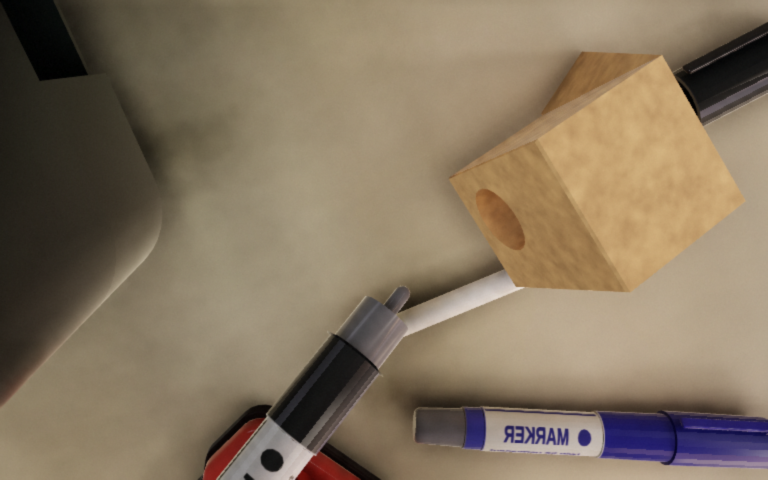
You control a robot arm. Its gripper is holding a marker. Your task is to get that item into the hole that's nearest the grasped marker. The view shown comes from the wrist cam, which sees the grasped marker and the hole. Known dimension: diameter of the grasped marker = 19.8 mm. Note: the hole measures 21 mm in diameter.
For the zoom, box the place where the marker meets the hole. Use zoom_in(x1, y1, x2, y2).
zoom_in(130, 30, 580, 480)
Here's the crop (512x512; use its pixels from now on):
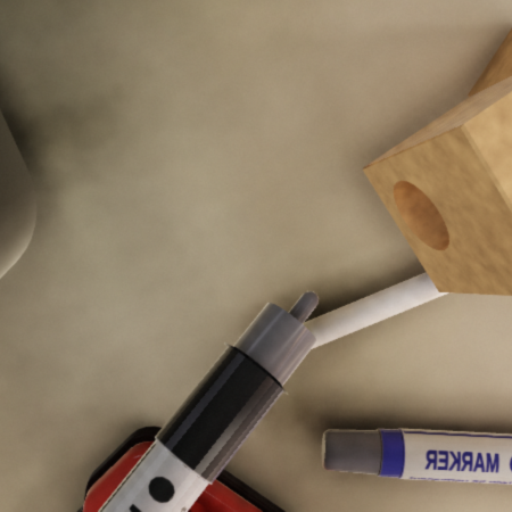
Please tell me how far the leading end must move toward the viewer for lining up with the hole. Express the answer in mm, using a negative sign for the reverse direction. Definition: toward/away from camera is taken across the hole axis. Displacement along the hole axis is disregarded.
7
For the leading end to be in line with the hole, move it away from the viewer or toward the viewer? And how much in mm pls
Toward, 7 mm
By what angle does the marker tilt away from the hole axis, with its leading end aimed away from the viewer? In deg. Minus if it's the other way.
0.6
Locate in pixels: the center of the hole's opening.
(420, 215)
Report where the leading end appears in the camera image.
(315, 292)
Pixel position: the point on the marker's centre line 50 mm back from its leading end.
(185, 457)
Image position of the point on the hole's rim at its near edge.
(435, 205)
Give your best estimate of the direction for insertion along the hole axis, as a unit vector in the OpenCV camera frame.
[0.81, -0.54, 0.23]
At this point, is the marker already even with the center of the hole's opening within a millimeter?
No
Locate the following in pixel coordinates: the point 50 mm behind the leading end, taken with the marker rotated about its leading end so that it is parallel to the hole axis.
(145, 412)
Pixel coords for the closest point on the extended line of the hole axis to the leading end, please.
(318, 287)
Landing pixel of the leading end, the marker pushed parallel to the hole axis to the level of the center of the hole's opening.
(413, 223)
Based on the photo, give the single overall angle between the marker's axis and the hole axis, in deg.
16.1°
